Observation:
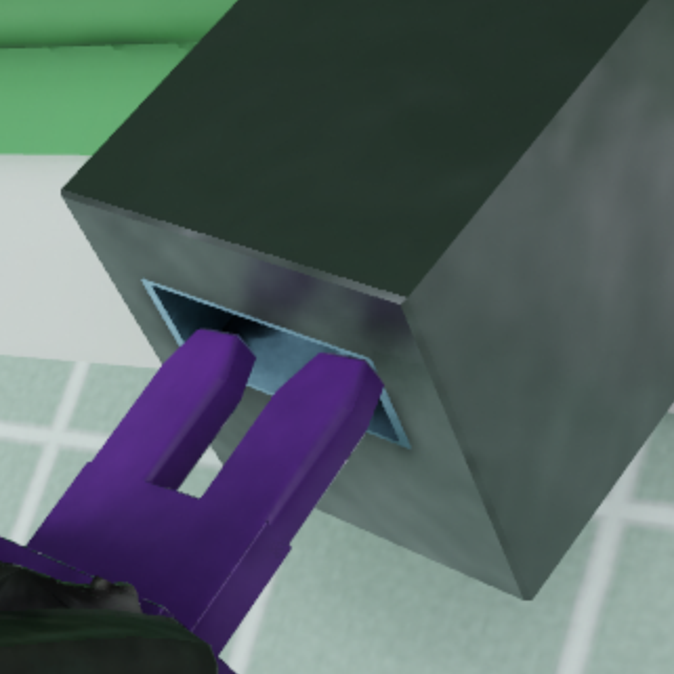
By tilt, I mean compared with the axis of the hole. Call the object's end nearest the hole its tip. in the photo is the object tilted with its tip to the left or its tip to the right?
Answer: left
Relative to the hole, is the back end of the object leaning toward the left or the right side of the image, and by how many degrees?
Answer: Toward the right side, 4 degrees
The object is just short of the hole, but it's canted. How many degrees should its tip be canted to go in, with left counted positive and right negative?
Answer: -4°
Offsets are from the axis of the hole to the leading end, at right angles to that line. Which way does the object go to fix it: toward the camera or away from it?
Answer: Away from the camera, 10 mm.
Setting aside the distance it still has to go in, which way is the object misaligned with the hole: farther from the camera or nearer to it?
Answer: Nearer
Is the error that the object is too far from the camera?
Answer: No
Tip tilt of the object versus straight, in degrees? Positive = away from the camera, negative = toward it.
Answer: -4°
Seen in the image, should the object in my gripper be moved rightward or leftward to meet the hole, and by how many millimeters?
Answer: Leftward, 1 mm
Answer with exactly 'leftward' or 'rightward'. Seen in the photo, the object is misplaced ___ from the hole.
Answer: rightward
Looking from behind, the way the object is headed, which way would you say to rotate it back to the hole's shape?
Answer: Clockwise.
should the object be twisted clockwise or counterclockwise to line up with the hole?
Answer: clockwise
